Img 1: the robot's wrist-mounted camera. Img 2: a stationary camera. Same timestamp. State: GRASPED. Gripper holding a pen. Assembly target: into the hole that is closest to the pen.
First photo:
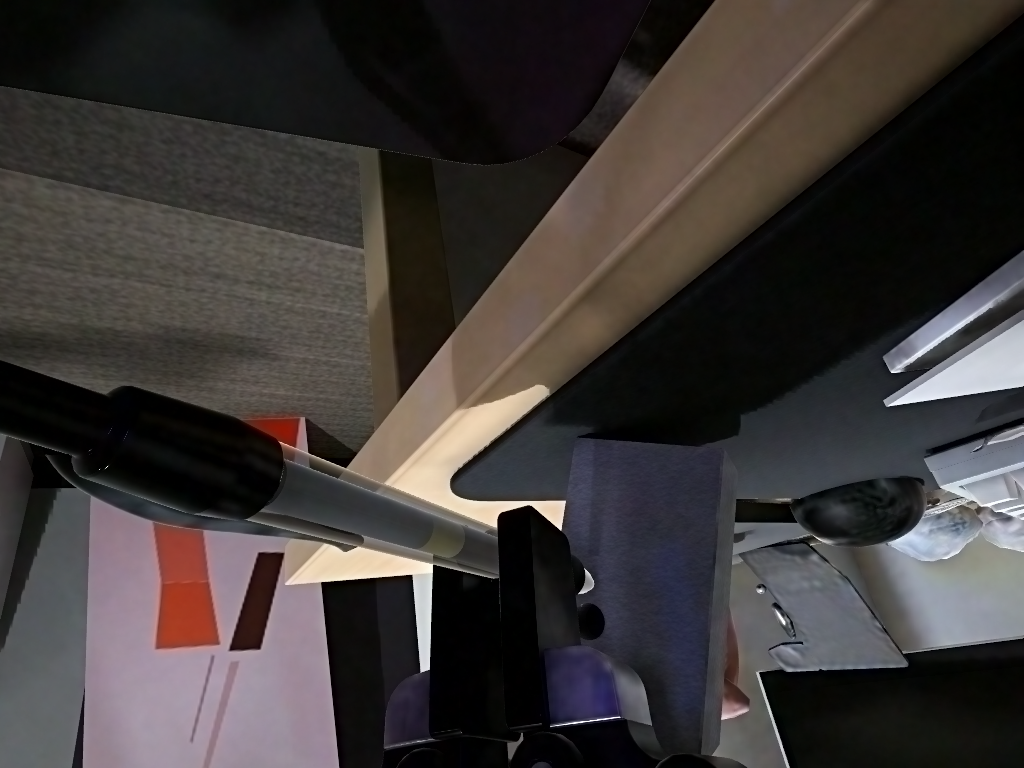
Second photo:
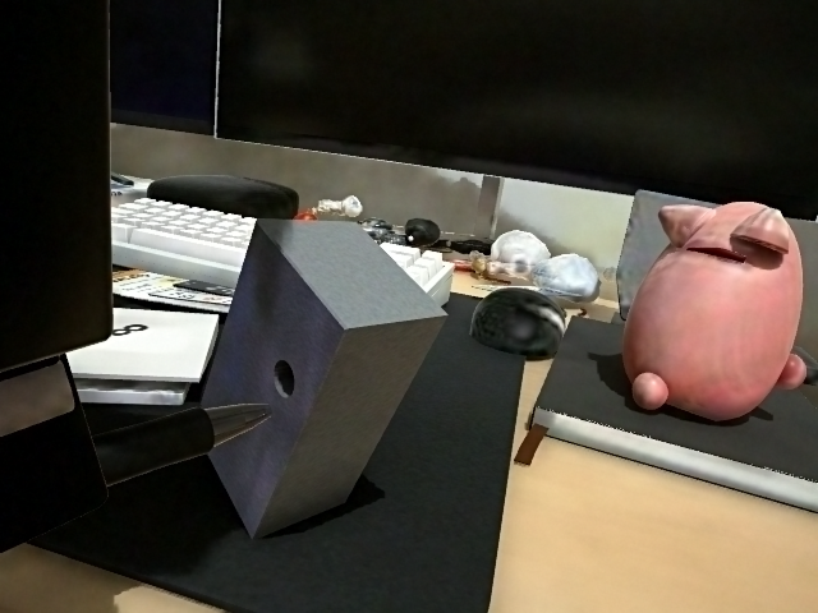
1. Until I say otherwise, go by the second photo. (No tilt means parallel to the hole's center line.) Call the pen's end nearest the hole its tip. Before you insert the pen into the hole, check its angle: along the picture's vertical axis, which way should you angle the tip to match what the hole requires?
Down
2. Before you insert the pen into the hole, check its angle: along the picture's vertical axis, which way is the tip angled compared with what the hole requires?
Up
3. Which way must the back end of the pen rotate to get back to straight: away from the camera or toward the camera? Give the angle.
Toward the camera, 3°
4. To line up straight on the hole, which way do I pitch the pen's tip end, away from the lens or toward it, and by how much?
Away from the lens, 3°
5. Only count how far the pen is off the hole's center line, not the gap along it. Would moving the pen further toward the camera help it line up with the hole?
Yes
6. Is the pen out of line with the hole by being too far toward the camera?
No
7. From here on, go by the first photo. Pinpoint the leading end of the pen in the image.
(588, 583)
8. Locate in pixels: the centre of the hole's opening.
(588, 621)
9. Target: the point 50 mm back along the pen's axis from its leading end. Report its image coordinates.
(508, 558)
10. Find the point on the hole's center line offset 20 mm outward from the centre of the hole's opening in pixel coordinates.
(561, 623)
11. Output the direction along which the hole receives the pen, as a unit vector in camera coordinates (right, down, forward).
[0.46, 0.33, 0.83]
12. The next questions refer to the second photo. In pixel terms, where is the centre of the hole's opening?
(283, 378)
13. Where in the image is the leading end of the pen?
(268, 410)
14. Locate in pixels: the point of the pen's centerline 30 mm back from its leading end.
(148, 445)
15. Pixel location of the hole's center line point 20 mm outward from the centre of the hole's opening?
(208, 393)
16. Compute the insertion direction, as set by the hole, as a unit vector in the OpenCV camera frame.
[0.71, -0.08, 0.70]
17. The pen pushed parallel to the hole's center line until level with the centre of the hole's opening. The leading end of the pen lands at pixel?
(274, 408)
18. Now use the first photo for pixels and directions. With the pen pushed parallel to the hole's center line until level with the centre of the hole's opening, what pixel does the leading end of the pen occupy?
(590, 583)
